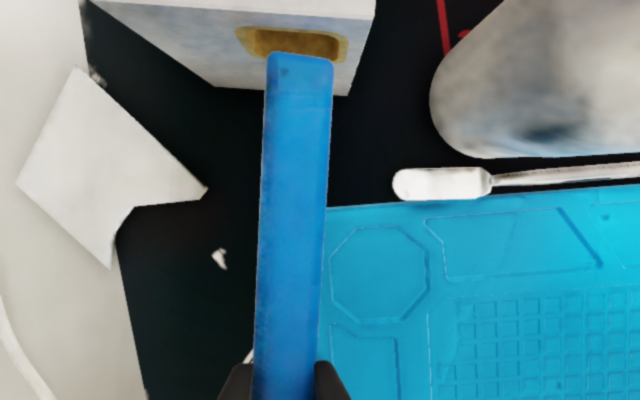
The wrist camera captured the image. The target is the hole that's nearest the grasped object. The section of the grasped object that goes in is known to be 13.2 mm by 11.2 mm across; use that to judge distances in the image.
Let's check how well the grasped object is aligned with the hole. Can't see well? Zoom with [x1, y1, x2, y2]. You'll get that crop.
[100, 0, 490, 390]
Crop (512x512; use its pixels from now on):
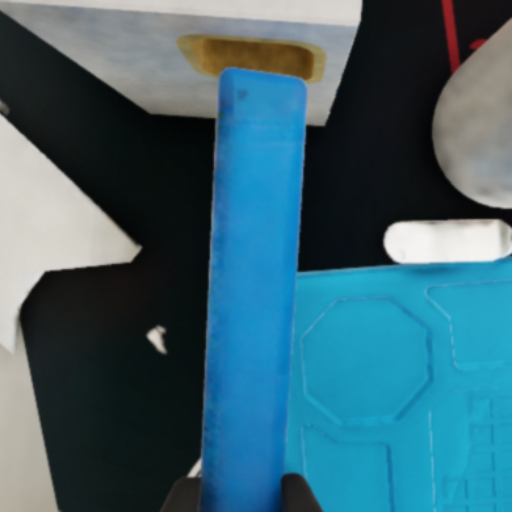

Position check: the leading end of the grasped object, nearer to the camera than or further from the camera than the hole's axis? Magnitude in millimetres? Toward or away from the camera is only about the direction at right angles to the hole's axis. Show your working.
Leading end at [262, 80], hole at [254, 61]
Gap along the axis ≈ 4.3 mm
Pushed straight in, it lands at [264, 51]
Its miss has a component of 11.2 px nearer to the camera
Scale that way ≈ 2.18 px/mm
Offset = 11.2 / 2.18 = 5.1 mm
=> nearer, 5.1 mm

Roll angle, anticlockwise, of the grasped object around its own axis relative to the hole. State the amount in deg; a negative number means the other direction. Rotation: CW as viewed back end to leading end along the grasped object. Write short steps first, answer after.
Across its leading end, its midline runs from [220, 76] to [304, 84]
Matched to the hole, that would run from [220, 78] to [304, 82]
So it's rolled about 7° clockwise
=> -7

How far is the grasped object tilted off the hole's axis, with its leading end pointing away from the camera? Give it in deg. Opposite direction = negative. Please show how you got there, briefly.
If it were straight, the grasped object would be seen about 74° from end-on
It's seen about 65° from end-on
Its back end leans 74 - 65 = 9° nearer to the camera, so its leading end points further from the camera
=> 9

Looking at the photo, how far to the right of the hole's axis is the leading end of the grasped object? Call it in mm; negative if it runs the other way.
1.4

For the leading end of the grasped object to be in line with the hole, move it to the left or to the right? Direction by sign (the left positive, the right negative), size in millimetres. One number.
1.4

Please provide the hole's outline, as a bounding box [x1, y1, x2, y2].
[190, 39, 314, 80]

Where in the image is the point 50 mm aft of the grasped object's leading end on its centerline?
[244, 415]

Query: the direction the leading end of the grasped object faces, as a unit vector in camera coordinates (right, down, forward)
[0.05, -1.00, 0.05]

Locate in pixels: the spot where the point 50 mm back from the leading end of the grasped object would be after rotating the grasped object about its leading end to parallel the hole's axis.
[242, 396]
